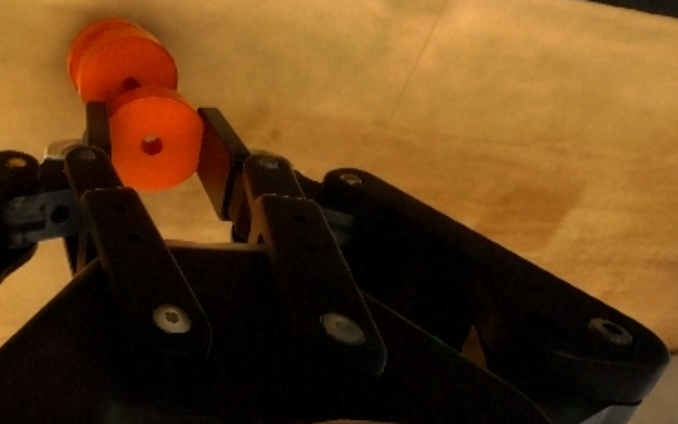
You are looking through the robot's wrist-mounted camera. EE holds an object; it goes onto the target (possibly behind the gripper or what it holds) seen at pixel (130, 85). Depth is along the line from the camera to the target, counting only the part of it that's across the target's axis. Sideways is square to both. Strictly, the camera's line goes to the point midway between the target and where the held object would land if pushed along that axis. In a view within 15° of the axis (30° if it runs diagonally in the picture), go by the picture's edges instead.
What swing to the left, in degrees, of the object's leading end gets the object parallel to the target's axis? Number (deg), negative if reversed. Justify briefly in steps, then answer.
Leading end at (148, 132)
10 mm back along its center line: (152, 145)
If it were straight, that would be at (157, 146)
The difference has a component of 3.3 px to the left
At about 2.94 px/mm, that's 3.3 / 2.94 = 1.1 mm
Its tail end leans asin(1.1 / 10) = 6° that way, so its leading end points to the right
Final answer: 6
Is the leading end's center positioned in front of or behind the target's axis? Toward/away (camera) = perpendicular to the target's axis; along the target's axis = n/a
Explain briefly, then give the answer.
Leading end at (148, 132), target at (130, 85)
Gap along the axis ≈ 10.4 mm
Pushed straight on, it lands at (141, 119)
Its miss has a component of 34.9 px away from the viewer
Scale that way ≈ 2.35 px/mm
Offset = 34.9 / 2.35 = 14.9 mm
Final answer: Behind
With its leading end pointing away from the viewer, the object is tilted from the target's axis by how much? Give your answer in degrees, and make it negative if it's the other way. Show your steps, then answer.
Leading end at (148, 132)
10 mm back along its center line: (152, 145)
If it were straight, that would be at (157, 146)
The difference has a component of 2.5 px toward the viewer
At about 2.47 px/mm, that's 2.5 / 2.47 = 1.0 mm
Its tail end leans asin(1.0 / 10) = 6° that way, so its leading end points away from the viewer
Final answer: 6
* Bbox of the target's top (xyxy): [80, 37, 178, 130]
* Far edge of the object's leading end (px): (171, 171)
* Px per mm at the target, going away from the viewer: 2.4
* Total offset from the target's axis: 15.2 mm
